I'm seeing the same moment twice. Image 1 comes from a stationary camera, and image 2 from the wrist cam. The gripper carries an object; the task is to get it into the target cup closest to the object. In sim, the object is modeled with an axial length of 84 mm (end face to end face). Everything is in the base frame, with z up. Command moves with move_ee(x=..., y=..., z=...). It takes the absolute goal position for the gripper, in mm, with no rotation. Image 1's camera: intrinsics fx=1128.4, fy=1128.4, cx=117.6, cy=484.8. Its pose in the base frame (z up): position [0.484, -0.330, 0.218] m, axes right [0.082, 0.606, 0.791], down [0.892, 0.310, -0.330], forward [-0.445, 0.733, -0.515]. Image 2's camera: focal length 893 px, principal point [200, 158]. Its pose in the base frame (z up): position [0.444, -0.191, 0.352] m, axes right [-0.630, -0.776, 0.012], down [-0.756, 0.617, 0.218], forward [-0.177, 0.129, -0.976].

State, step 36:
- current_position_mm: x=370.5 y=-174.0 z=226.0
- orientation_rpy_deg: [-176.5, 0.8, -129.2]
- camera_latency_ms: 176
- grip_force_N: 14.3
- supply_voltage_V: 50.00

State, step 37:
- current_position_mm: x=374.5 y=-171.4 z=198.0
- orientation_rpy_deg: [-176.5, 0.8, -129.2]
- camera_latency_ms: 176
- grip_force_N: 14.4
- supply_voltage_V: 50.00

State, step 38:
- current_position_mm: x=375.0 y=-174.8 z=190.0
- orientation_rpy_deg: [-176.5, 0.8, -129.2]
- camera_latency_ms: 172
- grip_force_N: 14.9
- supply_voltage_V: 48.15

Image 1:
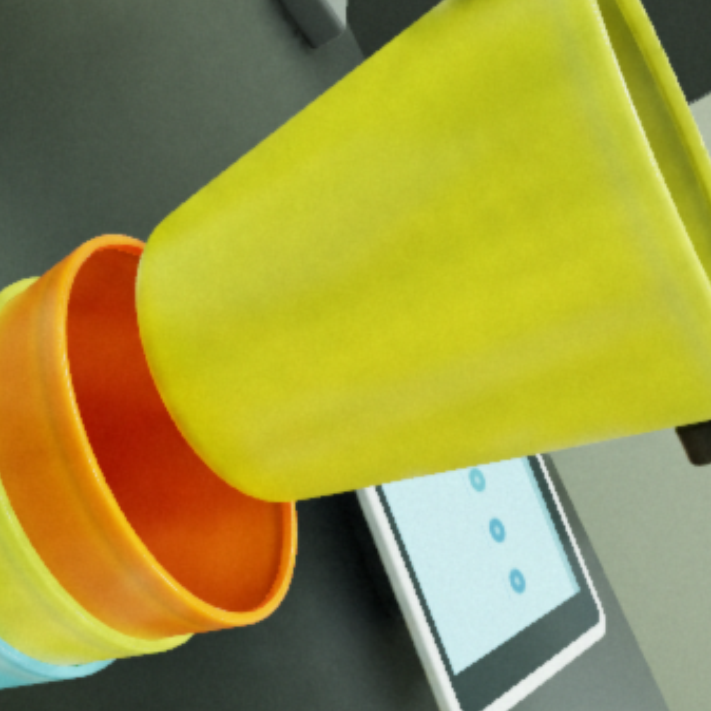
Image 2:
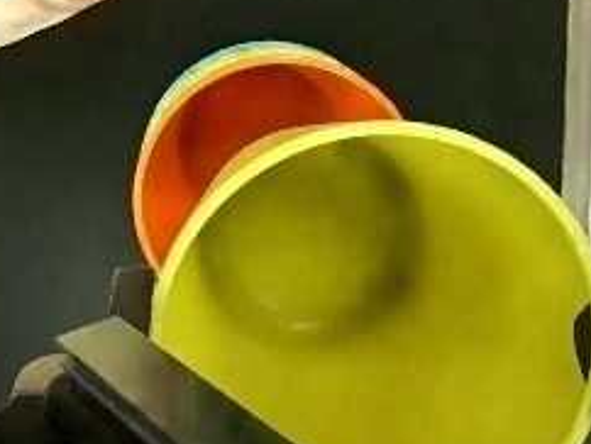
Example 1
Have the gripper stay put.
move_ee(x=375.0, y=-174.8, z=190.0)
